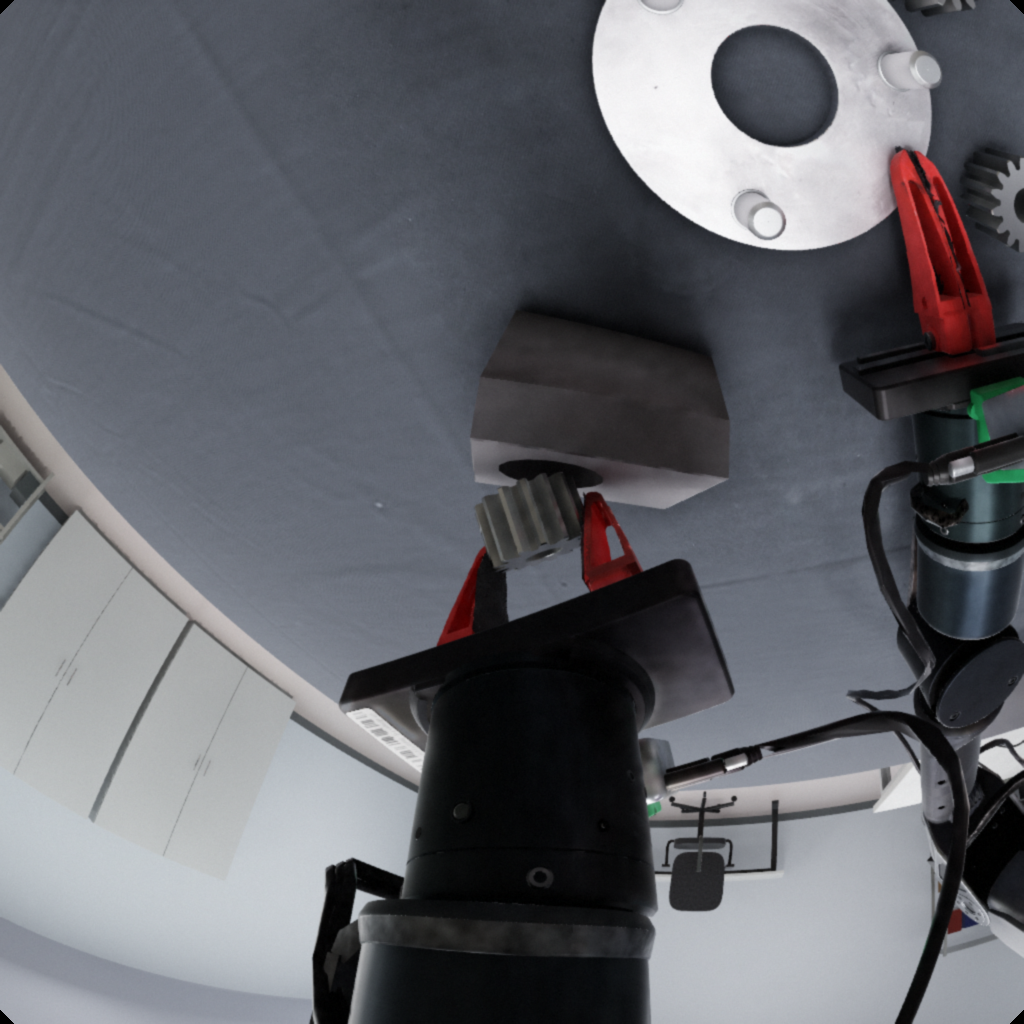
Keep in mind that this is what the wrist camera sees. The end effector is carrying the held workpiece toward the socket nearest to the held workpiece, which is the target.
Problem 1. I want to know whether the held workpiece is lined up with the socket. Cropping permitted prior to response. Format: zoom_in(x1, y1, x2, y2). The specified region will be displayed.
zoom_in(410, 390, 650, 630)
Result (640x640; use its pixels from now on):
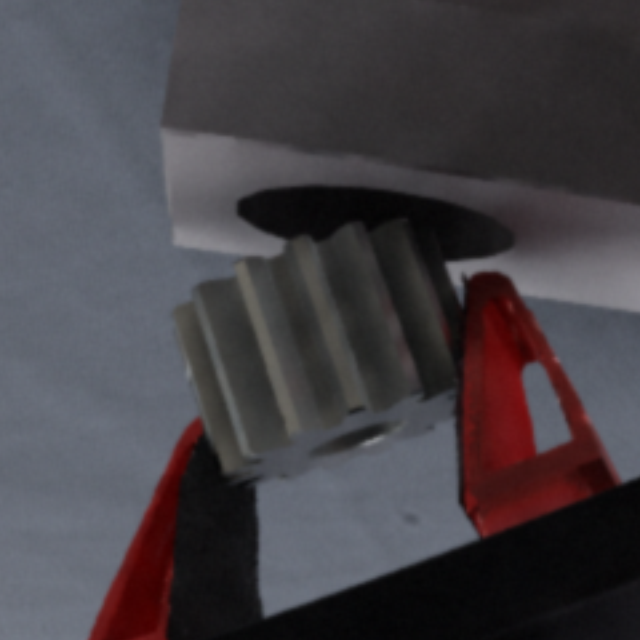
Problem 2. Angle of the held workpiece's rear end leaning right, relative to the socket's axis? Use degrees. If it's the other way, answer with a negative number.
25
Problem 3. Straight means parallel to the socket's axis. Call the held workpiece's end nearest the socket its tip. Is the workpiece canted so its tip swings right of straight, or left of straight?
Left
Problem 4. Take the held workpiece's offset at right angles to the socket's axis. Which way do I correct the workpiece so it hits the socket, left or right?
right
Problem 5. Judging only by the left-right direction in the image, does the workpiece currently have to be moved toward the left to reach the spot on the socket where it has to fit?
No
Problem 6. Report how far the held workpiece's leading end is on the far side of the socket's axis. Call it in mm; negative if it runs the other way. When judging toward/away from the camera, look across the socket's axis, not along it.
1.4
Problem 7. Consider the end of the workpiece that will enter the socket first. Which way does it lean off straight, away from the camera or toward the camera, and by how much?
Away from the camera, 7°
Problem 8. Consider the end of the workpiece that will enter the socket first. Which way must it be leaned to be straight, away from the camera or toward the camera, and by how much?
Toward the camera, 7°
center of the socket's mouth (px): (375, 227)
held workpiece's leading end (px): (302, 280)
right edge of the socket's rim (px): (515, 245)
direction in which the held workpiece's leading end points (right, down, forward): [-0.31, -0.91, 0.26]
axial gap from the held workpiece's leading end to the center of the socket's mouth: 9.4 mm
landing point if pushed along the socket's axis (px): (310, 221)
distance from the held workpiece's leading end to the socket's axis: 10.1 mm
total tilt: 26°
